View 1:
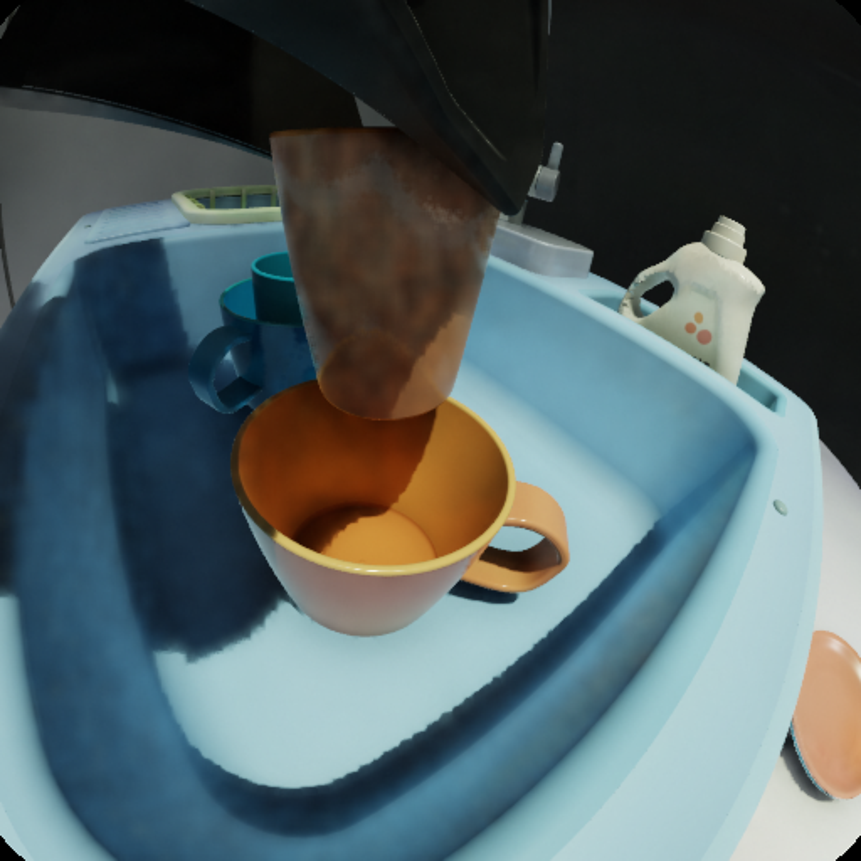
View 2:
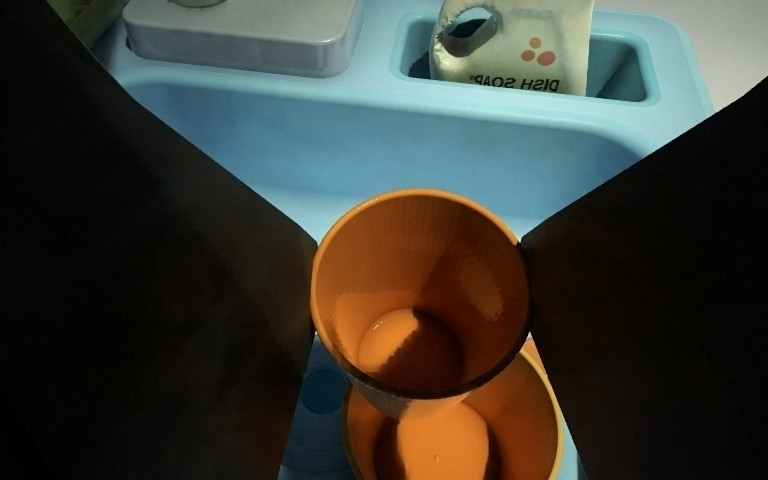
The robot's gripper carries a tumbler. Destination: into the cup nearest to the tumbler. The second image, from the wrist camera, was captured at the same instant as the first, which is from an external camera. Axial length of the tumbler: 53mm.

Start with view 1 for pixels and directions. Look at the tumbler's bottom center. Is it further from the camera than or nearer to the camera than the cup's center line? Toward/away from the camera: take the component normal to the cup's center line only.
Further

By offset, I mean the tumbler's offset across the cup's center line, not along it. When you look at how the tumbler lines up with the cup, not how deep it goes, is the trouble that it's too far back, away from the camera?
Yes

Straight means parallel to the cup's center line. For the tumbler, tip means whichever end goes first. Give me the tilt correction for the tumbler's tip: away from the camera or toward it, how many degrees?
Toward the camera, 5°

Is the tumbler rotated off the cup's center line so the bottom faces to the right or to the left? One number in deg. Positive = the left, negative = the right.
-7

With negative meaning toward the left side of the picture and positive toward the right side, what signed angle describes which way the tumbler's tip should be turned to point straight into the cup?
-7°

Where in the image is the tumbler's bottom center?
(386, 378)

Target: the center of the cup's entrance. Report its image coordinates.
(376, 448)

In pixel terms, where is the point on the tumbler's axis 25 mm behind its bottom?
(388, 272)

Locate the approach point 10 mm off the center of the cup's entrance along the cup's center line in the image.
(382, 407)

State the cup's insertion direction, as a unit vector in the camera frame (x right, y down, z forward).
[-0.18, 0.78, 0.60]

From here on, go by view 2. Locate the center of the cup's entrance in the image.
(451, 415)

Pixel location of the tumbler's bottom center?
(410, 362)

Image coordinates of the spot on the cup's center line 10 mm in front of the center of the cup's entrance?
(456, 401)

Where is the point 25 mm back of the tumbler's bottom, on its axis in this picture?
(414, 332)

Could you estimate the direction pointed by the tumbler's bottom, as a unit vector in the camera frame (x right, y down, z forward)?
[0.00, 0.47, 0.88]

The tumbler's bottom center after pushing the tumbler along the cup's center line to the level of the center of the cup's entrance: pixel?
(408, 372)

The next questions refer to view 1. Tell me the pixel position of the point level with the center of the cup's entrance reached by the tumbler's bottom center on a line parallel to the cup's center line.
(383, 404)

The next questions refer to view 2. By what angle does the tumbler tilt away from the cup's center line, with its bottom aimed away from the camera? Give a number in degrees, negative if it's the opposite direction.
8

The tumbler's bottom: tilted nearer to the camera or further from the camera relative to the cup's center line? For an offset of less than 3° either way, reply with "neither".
Further
